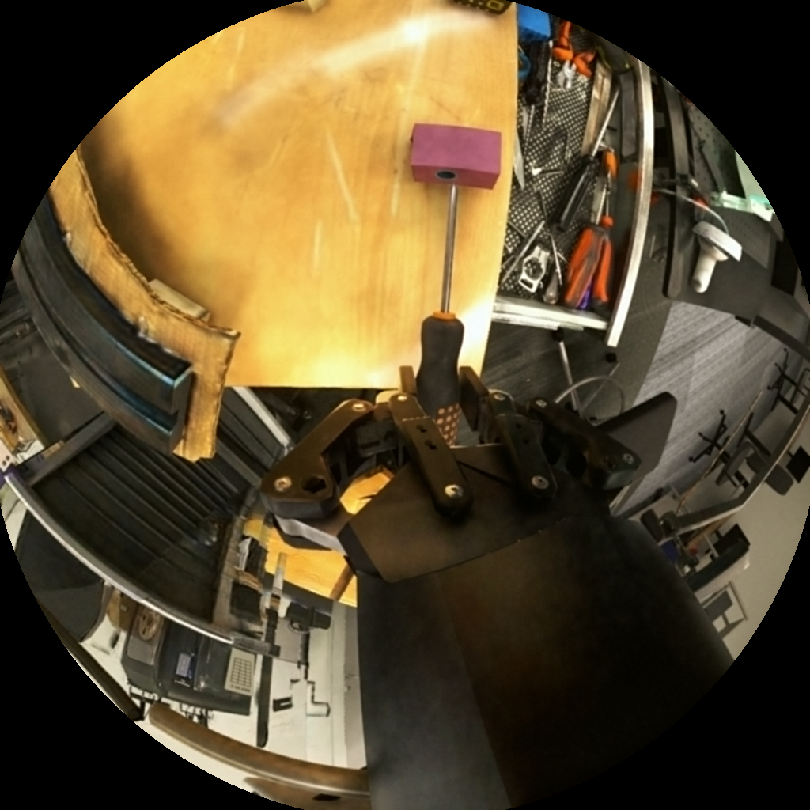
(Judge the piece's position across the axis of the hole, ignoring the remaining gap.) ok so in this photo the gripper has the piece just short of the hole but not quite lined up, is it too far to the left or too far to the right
too far to the right
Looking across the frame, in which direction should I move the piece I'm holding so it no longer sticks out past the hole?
To the left.
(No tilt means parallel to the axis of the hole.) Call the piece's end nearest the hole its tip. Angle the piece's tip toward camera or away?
away
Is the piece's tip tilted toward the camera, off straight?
Yes.
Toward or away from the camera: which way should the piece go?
Away from the camera
